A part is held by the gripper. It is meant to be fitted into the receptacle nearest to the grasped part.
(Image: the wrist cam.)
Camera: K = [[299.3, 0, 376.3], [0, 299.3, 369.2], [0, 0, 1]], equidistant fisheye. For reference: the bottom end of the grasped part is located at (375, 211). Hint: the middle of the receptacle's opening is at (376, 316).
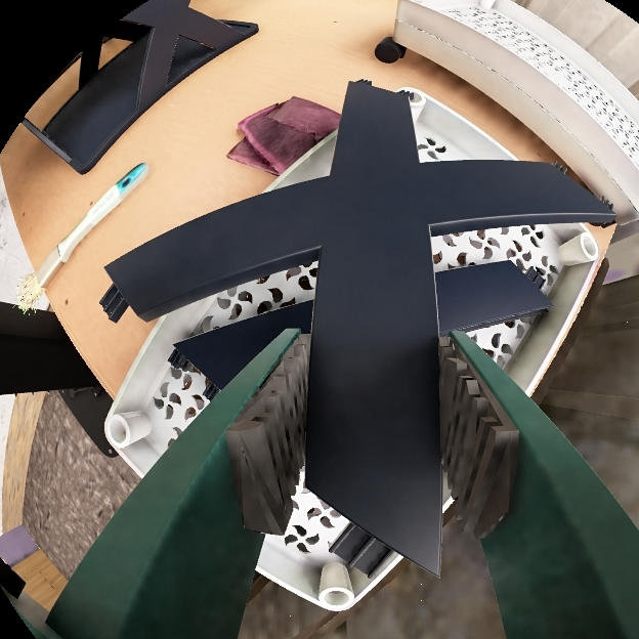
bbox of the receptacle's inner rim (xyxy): [104, 88, 600, 610]
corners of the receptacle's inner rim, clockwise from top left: (408, 88), (600, 247), (339, 610), (104, 431)
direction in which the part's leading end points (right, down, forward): [-0.03, 0.24, 0.97]
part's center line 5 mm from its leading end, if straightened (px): (376, 204)
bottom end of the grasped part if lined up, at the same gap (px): (392, 293)
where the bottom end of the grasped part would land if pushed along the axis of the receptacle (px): (364, 255)

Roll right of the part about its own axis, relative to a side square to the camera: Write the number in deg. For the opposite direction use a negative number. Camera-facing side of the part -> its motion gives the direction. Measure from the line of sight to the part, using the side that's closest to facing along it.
-36

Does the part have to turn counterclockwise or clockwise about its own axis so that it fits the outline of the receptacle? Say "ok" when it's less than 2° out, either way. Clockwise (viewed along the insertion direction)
ok

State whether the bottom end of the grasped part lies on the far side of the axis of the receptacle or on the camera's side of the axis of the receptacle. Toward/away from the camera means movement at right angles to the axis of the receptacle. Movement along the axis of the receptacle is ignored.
far side

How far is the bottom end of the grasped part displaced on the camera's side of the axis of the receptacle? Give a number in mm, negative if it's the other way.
-26

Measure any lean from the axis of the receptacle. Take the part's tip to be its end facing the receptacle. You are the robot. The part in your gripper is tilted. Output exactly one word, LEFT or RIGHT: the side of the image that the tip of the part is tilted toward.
RIGHT

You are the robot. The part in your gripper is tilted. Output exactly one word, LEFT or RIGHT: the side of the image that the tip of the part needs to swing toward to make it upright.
LEFT

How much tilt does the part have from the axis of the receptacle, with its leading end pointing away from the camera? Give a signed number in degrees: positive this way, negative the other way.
-12

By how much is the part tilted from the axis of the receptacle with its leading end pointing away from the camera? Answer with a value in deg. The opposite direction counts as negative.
-12
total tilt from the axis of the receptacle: 15°
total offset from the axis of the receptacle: 30 mm
